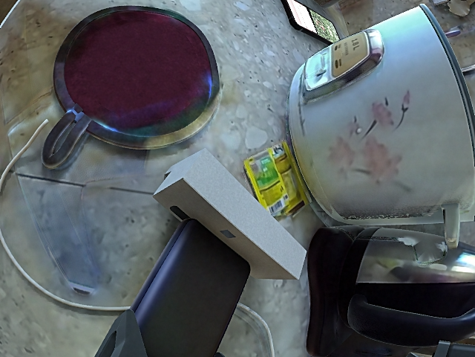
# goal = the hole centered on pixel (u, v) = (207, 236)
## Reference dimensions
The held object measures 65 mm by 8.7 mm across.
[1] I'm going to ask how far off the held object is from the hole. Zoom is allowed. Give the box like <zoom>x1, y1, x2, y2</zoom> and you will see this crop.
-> <zoom>130, 147, 340, 357</zoom>
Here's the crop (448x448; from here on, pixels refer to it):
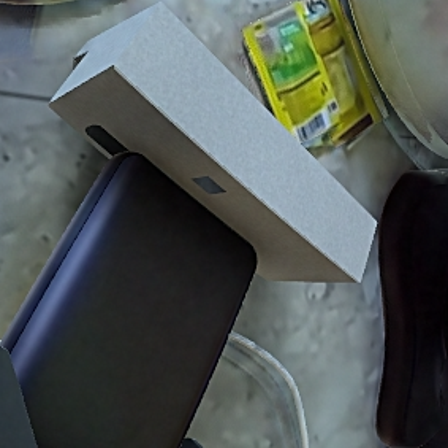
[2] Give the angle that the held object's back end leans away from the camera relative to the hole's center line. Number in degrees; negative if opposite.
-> -1
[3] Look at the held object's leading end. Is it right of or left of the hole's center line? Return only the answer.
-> Right
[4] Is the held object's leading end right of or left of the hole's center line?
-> Right
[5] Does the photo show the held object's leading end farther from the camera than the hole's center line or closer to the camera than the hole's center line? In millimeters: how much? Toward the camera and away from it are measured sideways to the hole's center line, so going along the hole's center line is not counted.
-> Closer, 3.1 mm
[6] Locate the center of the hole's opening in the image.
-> (166, 191)
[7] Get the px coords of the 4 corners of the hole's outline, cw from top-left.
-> (81, 129), (97, 123), (244, 244), (223, 244)
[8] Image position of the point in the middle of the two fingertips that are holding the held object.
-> (91, 412)
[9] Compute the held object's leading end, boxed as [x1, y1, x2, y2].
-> [128, 148, 255, 247]
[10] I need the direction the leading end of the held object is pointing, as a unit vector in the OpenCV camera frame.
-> [0.36, -0.69, 0.63]
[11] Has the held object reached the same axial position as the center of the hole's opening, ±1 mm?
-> Yes
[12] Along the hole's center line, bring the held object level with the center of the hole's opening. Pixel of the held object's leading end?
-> (196, 202)
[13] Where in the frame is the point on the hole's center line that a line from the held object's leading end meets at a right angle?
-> (166, 191)
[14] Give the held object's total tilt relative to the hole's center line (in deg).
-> 1 degree
